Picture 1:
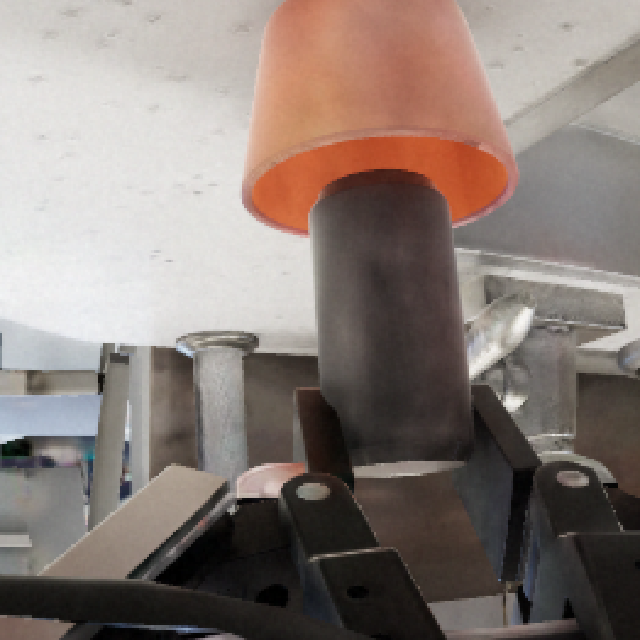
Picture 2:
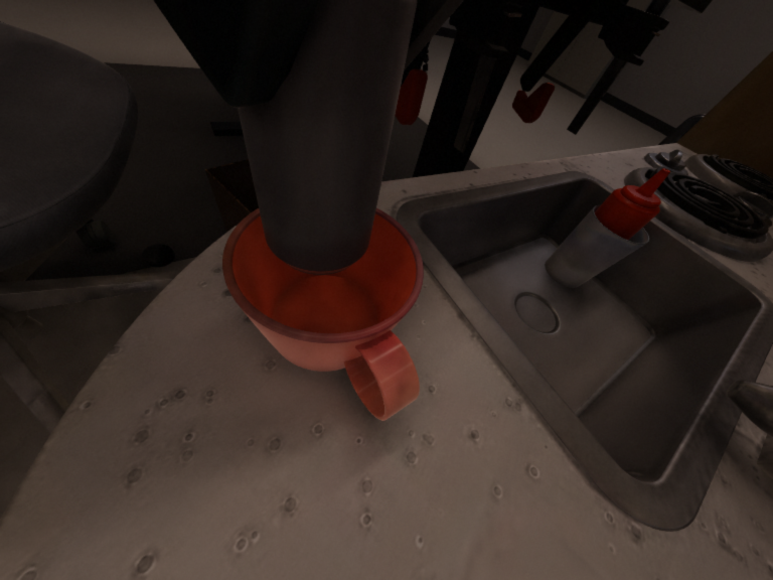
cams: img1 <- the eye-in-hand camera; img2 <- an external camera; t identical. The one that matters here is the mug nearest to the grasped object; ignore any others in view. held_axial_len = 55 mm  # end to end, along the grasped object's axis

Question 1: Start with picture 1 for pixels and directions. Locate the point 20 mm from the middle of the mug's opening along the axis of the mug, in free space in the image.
(388,288)
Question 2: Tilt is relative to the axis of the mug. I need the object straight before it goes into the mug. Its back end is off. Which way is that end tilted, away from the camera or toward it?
Toward the camera.
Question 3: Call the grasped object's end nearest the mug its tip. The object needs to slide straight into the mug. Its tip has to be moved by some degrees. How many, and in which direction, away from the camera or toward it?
2 degrees, toward the camera.
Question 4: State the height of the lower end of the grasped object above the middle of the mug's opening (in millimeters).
1.4 mm
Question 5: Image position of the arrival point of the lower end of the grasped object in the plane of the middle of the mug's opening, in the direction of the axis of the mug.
(376,188)
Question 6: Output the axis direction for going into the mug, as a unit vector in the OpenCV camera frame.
[-0.04, -0.98, 0.21]
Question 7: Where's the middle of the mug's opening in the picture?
(380,195)
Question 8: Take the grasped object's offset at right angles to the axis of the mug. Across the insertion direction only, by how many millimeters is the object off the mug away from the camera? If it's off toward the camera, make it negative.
-3.9 mm
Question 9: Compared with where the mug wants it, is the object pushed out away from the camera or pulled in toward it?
Pulled in
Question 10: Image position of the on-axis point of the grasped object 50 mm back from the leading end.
(400,444)
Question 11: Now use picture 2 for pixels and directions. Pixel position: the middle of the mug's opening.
(332,252)
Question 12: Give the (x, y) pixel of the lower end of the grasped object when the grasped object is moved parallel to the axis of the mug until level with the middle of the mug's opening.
(319,247)
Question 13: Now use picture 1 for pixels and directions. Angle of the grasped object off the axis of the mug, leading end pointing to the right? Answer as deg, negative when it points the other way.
-1
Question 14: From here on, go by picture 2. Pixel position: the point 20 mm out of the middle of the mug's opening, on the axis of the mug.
(336,193)
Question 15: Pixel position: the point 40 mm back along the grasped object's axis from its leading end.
(319,74)
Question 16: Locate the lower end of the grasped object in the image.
(319,244)
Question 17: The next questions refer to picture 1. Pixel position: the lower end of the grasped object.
(377,194)
